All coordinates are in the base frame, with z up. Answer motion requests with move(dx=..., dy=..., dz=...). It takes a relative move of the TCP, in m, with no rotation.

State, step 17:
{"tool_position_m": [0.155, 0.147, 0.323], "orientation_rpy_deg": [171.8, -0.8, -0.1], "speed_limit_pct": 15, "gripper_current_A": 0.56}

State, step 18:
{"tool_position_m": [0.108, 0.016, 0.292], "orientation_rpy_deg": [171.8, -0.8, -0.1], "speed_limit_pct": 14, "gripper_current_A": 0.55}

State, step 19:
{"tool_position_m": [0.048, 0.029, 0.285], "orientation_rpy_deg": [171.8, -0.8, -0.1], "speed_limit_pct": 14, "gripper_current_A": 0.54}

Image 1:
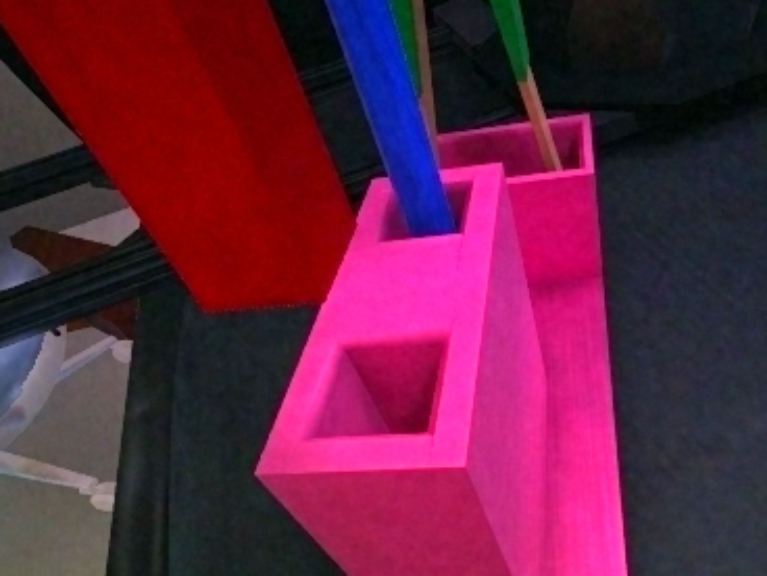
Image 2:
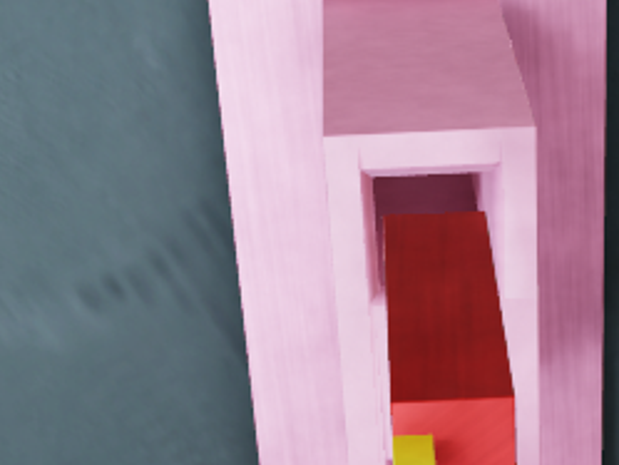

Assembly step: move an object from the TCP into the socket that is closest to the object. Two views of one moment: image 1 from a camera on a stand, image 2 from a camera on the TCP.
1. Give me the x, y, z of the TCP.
[0.048, 0.029, 0.285]
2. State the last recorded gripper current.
0.54 A
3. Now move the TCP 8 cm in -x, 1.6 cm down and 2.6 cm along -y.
move(dx=-0.080, dy=-0.026, dz=-0.016)
